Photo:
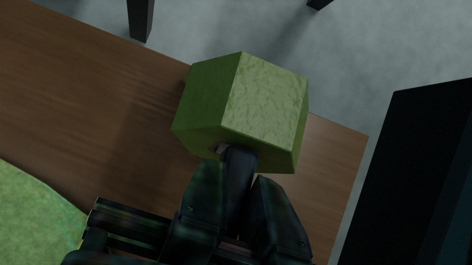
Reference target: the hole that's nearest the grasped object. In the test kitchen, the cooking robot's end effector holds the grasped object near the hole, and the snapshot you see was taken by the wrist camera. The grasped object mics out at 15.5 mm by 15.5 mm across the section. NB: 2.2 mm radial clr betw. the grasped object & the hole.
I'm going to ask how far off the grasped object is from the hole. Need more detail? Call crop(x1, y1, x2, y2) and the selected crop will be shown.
crop(190, 90, 320, 220)
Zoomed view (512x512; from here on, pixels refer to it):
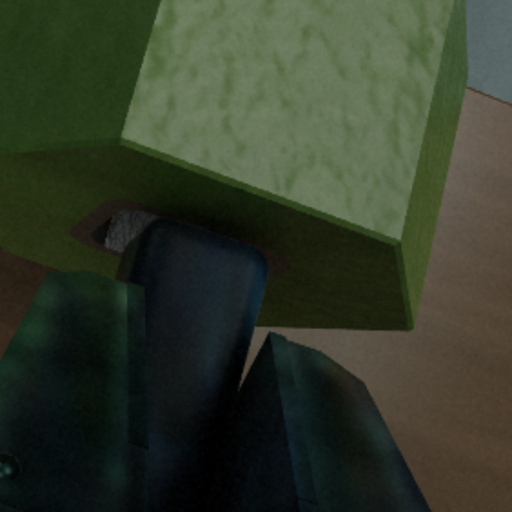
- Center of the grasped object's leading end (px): (200, 241)
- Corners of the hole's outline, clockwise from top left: (83, 239), (127, 204), (278, 259), (221, 288)
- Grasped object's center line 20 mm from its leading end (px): (154, 404)
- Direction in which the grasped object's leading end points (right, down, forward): [0.26, -0.91, 0.33]
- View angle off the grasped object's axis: 73°
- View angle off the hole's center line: 73°
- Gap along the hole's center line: 2 mm
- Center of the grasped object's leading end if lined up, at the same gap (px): (172, 265)
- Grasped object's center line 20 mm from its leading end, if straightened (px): (156, 404)

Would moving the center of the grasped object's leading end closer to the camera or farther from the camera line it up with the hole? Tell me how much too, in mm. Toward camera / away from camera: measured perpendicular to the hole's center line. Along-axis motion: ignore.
Farther, 13 mm

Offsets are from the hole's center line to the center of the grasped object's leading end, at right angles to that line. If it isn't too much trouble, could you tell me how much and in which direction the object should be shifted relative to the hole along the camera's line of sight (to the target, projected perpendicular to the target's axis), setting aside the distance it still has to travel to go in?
13 mm away from the camera

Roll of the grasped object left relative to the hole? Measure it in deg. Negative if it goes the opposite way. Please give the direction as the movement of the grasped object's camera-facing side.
4

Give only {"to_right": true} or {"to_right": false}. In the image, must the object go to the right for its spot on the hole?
{"to_right": false}
